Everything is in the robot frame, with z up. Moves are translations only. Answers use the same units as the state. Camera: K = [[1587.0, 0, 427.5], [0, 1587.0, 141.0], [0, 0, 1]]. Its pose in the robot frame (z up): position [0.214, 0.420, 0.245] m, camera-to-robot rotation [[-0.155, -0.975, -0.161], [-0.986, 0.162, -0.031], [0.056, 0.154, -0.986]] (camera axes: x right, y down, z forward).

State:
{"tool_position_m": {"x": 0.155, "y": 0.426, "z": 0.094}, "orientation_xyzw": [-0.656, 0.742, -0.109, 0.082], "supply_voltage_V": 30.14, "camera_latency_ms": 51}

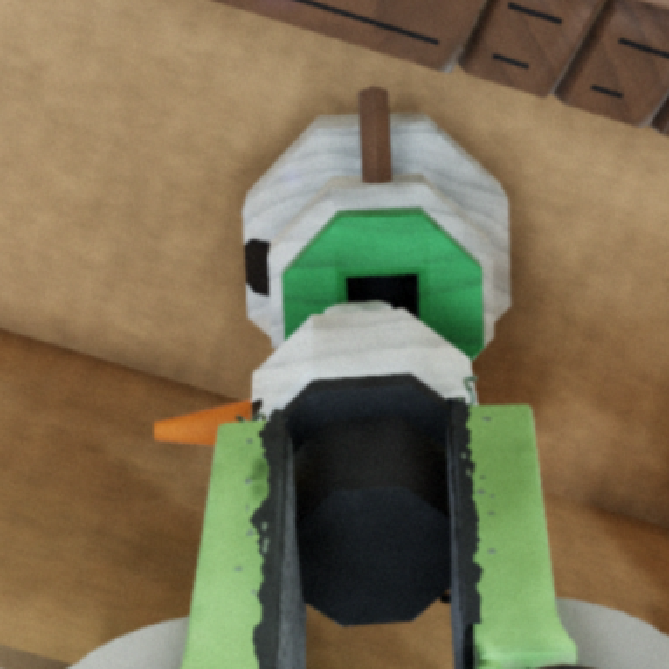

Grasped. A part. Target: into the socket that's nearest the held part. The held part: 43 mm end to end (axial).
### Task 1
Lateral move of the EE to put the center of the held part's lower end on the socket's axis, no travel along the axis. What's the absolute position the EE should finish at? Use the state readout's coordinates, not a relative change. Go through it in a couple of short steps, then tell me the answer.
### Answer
Now at {"x": 0.155, "y": 0.426, "z": 0.094}
Move by {"x": -0.001, "y": -0.003, "z": 0.000}
x: 0.155 - 0.001 = 0.154
y: 0.426 - 0.003 = 0.423
z: 0.094 + 0.000 = 0.094
=> {"x": 0.154, "y": 0.423, "z": 0.094}
